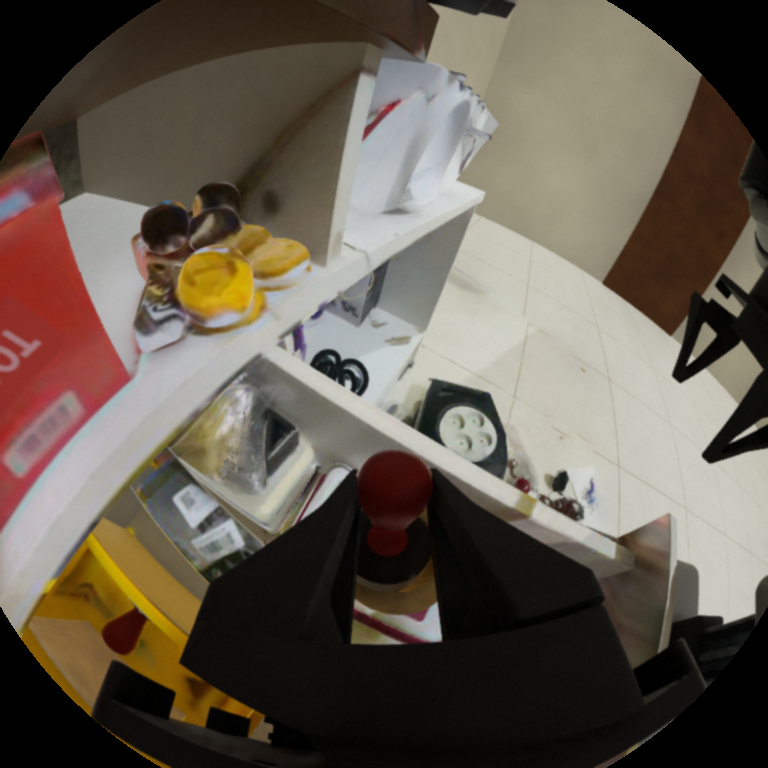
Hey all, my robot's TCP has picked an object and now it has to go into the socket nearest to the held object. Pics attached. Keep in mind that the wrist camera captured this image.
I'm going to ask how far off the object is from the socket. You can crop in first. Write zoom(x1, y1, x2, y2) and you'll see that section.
zoom(300, 430, 560, 690)
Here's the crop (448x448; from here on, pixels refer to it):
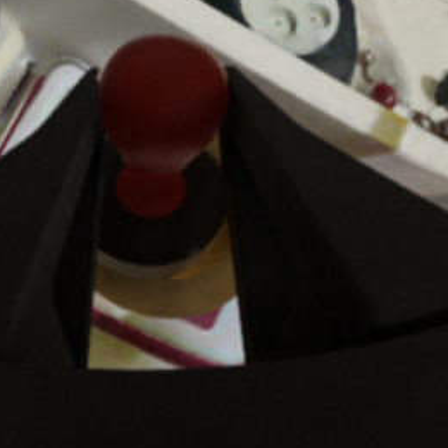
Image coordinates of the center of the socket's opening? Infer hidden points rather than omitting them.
(173, 207)
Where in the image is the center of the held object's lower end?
(147, 210)
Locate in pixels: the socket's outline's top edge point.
(171, 139)
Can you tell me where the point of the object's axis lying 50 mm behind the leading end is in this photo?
(159, 122)
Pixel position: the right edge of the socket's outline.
(242, 207)
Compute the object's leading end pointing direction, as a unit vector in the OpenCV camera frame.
[-0.05, 0.82, 0.58]
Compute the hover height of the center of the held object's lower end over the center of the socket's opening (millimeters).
9 mm
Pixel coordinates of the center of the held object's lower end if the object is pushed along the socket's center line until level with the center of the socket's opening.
(141, 214)
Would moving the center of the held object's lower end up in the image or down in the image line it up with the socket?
up
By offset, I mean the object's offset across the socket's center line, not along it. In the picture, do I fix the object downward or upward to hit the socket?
Fix it upward in the picture.
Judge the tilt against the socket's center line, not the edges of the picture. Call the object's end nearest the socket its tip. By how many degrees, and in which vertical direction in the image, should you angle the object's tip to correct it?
14° up
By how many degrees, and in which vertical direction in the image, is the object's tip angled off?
14° down
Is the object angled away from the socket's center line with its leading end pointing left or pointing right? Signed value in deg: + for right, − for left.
9
